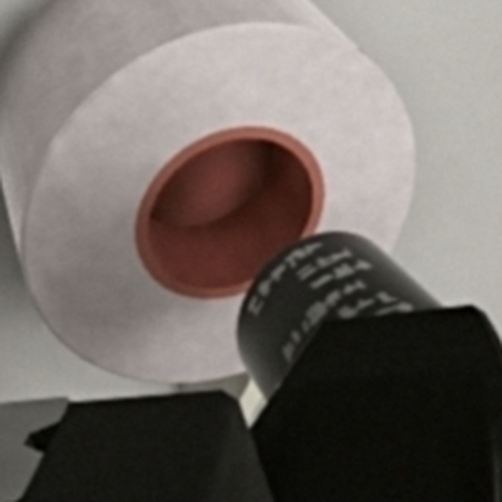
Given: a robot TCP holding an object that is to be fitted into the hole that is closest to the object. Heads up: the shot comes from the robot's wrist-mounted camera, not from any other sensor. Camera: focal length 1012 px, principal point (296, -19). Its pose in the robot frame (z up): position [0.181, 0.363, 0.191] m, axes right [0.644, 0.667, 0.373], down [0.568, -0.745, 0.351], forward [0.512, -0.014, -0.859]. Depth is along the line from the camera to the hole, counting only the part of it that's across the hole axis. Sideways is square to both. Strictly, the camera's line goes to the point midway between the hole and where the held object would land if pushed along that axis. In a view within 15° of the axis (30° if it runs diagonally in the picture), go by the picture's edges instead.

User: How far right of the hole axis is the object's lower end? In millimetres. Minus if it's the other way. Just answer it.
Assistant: 3.7
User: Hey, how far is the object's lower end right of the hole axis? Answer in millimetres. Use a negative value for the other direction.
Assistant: 3.7
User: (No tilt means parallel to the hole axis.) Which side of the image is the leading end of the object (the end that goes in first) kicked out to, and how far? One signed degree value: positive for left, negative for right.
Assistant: 5°
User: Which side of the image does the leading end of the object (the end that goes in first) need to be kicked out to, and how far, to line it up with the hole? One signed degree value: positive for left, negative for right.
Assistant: -5°
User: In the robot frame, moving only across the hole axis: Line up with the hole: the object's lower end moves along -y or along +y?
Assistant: -y
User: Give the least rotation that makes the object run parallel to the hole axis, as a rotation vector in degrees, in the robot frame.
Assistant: [8, 5, 0]
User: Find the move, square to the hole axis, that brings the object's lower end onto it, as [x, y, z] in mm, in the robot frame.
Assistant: [-0.6, -3.7, 0.0]
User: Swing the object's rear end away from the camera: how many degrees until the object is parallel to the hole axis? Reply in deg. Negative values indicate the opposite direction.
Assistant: 8
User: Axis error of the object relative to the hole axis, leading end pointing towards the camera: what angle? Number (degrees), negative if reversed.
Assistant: -8
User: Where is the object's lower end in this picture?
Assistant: (317, 311)
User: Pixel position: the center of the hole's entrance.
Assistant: (233, 215)
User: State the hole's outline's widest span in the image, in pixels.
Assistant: 177 px
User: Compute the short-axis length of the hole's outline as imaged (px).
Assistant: 137 px
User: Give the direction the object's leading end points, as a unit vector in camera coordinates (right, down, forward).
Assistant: [-0.40, -0.19, 0.90]
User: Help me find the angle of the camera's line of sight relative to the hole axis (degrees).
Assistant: 39°
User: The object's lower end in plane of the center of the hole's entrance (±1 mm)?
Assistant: No
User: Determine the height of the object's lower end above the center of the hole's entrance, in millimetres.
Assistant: 31.8 mm
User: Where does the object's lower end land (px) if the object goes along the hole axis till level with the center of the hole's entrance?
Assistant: (249, 201)
